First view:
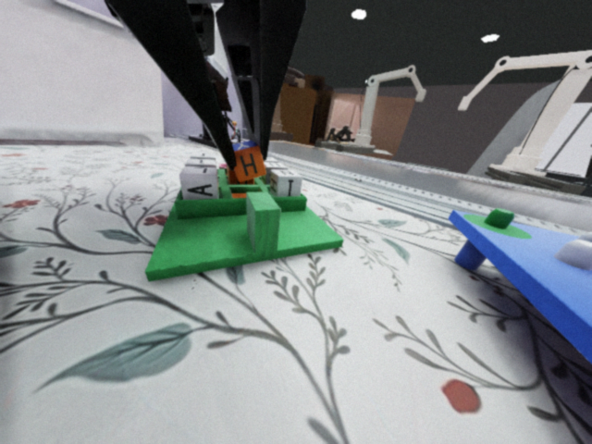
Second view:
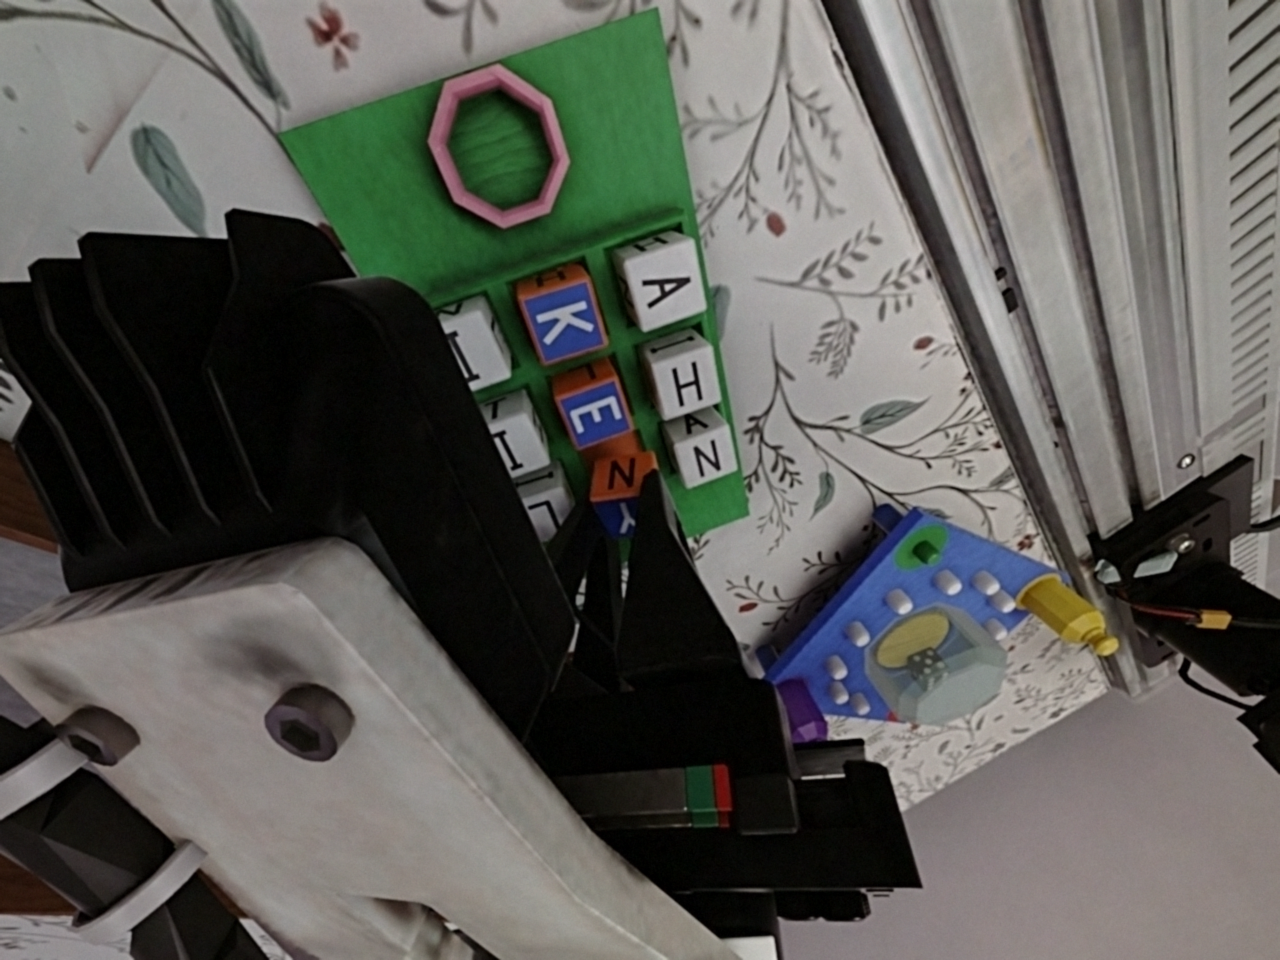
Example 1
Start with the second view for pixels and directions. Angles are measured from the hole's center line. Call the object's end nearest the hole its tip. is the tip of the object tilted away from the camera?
no

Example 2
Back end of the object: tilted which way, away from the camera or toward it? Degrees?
Away from the camera, 5°

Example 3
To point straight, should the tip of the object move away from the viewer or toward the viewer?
away

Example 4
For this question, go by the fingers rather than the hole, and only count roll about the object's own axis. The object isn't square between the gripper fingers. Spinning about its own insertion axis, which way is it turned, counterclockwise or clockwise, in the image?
clockwise

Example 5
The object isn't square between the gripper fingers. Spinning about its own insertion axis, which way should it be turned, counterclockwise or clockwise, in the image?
counterclockwise

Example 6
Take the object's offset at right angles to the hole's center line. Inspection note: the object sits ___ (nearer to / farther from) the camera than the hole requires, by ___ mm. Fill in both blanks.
Nearer to, 3.0 mm

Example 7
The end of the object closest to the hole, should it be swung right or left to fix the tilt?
It should be swung left.

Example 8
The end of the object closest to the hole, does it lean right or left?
It leans right.

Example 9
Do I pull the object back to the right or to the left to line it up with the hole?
left

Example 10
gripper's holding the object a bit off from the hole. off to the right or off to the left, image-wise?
to the right

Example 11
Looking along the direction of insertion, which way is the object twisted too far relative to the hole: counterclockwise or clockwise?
clockwise

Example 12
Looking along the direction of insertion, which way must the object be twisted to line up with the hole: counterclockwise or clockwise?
counterclockwise

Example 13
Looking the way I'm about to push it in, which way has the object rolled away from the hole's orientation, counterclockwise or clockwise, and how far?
Clockwise, 2°.
